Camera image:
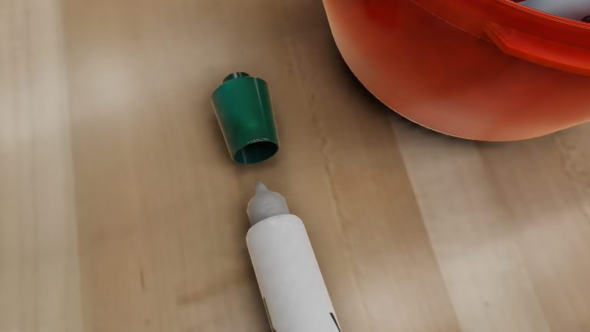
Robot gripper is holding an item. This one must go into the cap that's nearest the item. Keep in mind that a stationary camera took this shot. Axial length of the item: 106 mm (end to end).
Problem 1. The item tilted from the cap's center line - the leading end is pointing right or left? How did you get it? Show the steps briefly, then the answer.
Leading end at (258, 182)
30 mm back along its center line: (288, 274)
If it were straight, that would be at (284, 277)
The difference has a component of 4.9 px right
At about 3.58 px/mm, that's 4.9 / 3.58 = 1.4 mm
Its back end leans asin(1.4 / 30) = 3° that way, so its leading end points left
Final answer: left
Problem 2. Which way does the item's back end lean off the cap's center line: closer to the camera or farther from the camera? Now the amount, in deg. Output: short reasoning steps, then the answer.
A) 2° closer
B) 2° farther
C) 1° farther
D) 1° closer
If it were straight, the item would be seen about 67° from end-on
It's seen about 65° from end-on
Its back end leans 67 - 65 = 2° closer to the camera, so its leading end points farther from the camera
Final answer: A
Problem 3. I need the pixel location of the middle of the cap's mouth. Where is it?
(256, 152)
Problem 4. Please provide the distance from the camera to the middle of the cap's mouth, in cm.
17.9 cm
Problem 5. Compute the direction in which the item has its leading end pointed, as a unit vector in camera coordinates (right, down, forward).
[-0.30, -0.85, 0.43]
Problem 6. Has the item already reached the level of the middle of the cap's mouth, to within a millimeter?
no
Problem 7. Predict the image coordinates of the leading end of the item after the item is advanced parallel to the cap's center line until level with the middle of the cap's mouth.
(251, 154)
